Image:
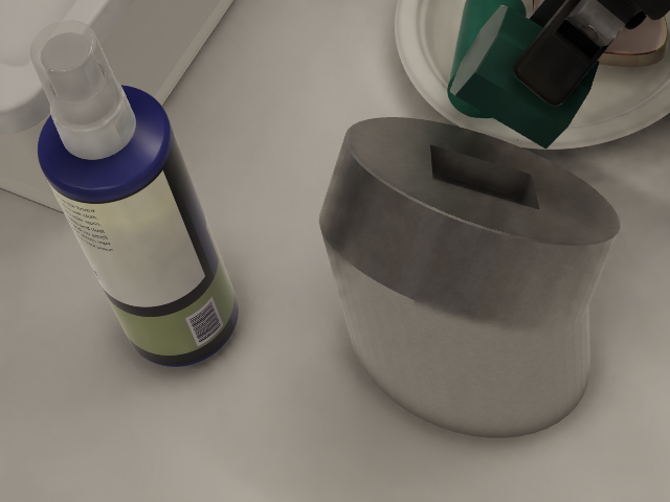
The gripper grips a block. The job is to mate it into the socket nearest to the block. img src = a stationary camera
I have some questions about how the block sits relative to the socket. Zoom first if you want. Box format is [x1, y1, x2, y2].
[320, 50, 570, 300]
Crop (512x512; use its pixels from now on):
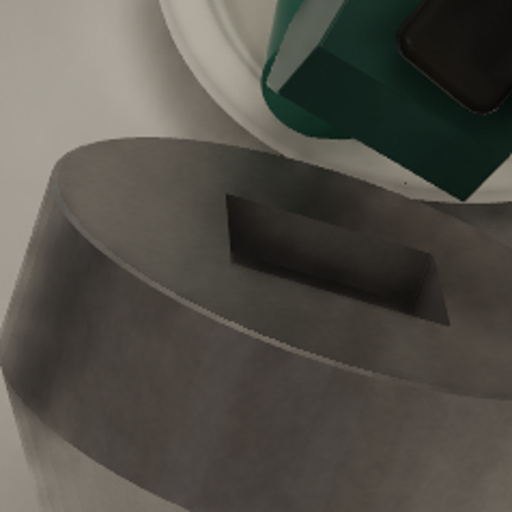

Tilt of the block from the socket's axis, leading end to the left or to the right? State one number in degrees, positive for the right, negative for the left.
-11

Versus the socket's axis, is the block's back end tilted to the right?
yes

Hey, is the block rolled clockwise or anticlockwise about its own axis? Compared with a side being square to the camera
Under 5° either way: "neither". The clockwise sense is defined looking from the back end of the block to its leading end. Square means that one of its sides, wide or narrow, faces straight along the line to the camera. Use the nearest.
anticlockwise

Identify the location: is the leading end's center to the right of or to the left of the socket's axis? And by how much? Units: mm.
left, 2.2 mm

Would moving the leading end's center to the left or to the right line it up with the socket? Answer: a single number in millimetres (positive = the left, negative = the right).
-2.2

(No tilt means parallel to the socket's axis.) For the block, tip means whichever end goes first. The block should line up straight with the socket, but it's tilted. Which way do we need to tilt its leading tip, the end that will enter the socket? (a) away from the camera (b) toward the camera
a

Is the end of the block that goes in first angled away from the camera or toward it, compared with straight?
toward

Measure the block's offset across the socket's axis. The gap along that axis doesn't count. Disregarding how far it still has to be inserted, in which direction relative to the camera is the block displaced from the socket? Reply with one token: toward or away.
away

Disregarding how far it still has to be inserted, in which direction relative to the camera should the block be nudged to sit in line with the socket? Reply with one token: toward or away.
toward
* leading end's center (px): [363, 143]
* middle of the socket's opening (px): [335, 258]
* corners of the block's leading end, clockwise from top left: [263, 83], [446, 190], [466, 204], [277, 93]
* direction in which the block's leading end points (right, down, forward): [-0.51, 0.85, 0.14]
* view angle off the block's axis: 89°

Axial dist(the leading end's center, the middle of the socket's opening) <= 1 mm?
no
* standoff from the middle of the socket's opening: 22.0 mm
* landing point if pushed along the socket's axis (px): [325, 250]
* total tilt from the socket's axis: 19°
